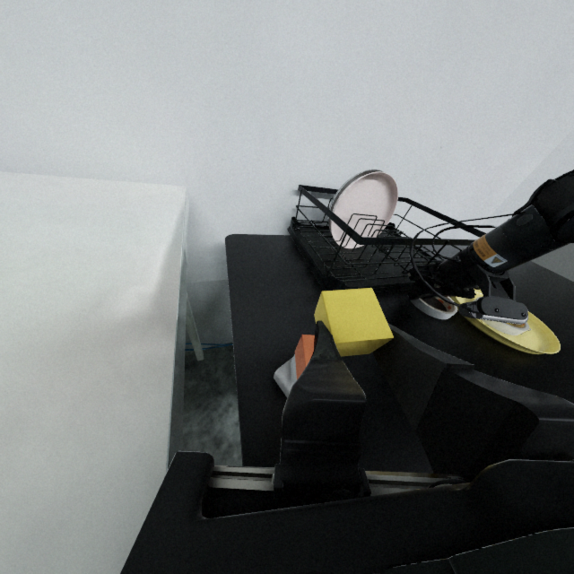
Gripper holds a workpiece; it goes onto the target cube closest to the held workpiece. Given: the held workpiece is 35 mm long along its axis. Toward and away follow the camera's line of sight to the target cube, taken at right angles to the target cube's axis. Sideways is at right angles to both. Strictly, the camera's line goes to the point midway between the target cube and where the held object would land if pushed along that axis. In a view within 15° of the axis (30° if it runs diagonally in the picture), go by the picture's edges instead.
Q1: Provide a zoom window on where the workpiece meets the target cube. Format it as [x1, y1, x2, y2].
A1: [270, 260, 410, 400]
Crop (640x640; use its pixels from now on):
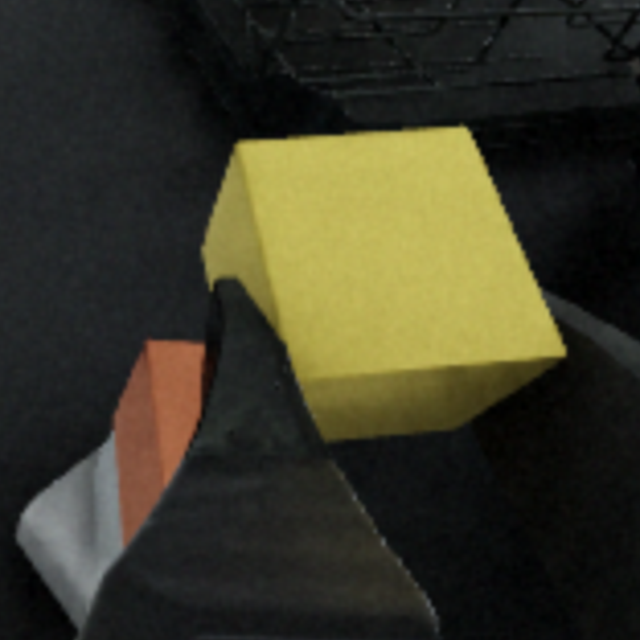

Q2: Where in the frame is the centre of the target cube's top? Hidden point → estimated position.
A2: (239, 420)

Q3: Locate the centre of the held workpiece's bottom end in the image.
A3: (320, 333)

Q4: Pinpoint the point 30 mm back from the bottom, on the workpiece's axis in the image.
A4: (376, 254)

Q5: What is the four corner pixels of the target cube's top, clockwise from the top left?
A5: (145, 337), (300, 346), (346, 516), (165, 510)

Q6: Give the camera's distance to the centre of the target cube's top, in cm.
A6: 17.2 cm

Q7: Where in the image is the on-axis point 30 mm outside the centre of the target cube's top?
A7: (293, 339)

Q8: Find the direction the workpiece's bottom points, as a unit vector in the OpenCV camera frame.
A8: [0.00, 0.57, 0.82]

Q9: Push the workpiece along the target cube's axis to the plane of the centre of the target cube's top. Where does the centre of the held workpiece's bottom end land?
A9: (251, 431)

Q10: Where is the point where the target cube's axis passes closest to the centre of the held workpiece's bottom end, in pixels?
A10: (305, 321)

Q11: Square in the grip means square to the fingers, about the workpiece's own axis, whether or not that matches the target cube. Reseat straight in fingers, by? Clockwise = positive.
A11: +7.1°

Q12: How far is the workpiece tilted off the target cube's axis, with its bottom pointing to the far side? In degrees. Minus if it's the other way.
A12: 15.3

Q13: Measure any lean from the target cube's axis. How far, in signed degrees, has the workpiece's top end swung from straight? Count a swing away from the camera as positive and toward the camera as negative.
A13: -15.3°

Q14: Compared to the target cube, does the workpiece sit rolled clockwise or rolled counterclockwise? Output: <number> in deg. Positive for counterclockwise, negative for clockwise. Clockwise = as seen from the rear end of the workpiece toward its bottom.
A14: 4.0

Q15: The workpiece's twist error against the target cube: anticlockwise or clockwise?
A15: The twist error is anticlockwise.
